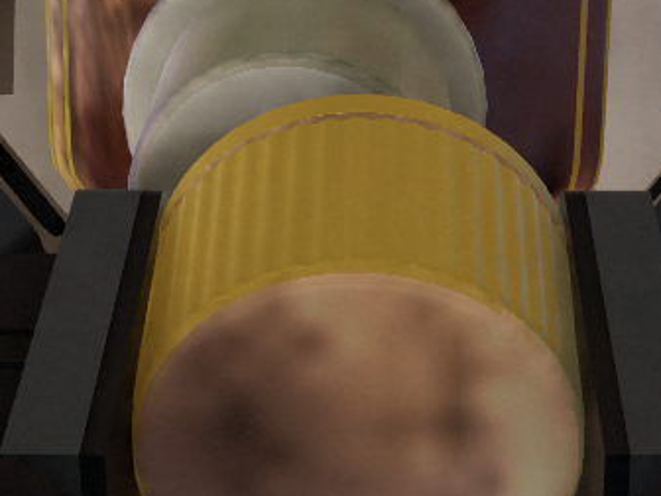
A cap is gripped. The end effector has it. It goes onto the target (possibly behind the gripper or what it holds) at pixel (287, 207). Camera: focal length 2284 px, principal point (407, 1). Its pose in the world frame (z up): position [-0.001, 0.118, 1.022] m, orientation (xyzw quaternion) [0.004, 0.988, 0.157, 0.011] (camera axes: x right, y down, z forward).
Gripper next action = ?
Swing the cap's rear end 2.7° to the left and 9.8° nearer to the camera, pivoting on its leading end. Move the cap 6.4 mm to the left and 2.3 mm nearer to the camera. Then slide it straight on.
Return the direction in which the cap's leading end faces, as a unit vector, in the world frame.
[0.02, -0.17, -0.98]
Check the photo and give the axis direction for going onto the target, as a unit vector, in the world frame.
[0.00, 0.00, -1.00]
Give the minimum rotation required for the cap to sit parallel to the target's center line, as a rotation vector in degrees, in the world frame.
[10, 1, 0]
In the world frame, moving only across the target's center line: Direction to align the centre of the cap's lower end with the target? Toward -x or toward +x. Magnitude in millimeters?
+x, 6.0 mm
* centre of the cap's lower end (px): (362, 272)
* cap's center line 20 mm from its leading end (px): (357, 438)
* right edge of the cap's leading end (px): (567, 294)
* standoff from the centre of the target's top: 5.3 mm
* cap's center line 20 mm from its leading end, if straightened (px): (350, 395)
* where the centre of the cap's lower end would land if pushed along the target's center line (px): (364, 244)
